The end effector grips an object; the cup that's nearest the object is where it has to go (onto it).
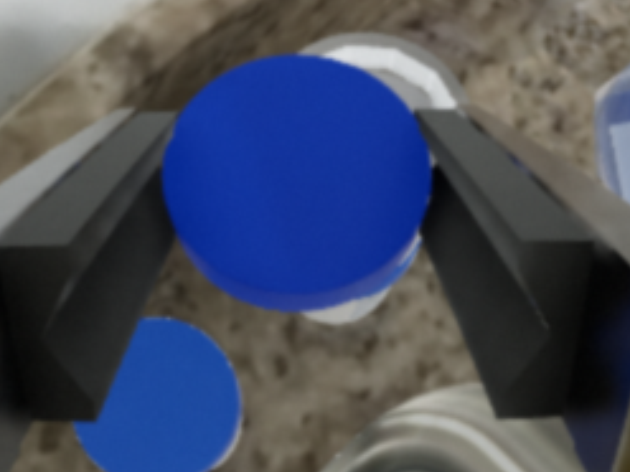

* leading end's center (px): (296, 189)
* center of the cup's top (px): (369, 122)
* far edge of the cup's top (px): (377, 45)
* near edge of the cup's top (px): (360, 210)
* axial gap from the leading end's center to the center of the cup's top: 12.8 mm
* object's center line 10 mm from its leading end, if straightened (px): (296, 165)
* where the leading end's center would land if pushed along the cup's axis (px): (296, 214)

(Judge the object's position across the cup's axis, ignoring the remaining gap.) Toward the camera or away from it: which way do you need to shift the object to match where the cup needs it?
Away

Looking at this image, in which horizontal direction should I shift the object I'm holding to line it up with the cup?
To the right.
